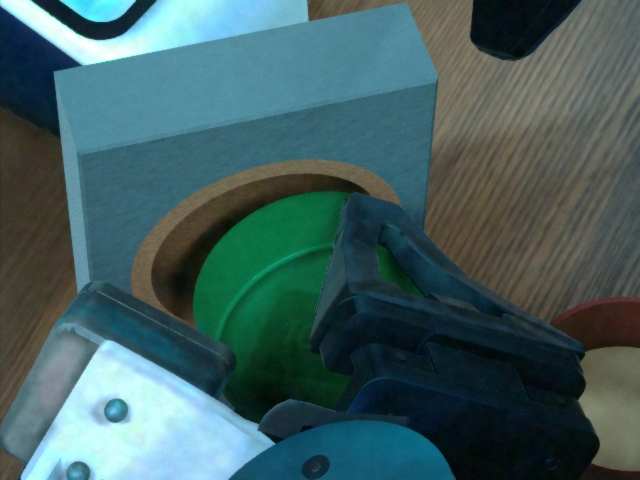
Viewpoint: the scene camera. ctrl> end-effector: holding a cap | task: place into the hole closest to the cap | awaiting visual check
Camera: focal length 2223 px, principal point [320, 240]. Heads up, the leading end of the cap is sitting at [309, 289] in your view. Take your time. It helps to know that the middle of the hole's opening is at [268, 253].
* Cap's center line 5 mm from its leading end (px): [313, 300]
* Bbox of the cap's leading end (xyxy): [193, 190, 422, 383]
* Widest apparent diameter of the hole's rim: 241 px
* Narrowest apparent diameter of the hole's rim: 140 px
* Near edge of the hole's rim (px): [243, 184]
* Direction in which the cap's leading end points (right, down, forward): [-0.25, -0.57, 0.79]
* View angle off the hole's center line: 54°
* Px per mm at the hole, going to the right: 3.5
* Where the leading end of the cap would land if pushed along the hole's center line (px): [297, 257]
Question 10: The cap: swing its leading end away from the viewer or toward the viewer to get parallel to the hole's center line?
Toward
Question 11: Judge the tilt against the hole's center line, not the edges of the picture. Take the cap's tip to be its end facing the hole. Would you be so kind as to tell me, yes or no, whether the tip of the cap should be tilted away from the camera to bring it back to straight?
No
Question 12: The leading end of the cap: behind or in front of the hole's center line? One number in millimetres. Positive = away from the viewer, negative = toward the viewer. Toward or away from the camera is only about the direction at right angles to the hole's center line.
6
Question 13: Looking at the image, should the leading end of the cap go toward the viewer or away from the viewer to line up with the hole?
Toward
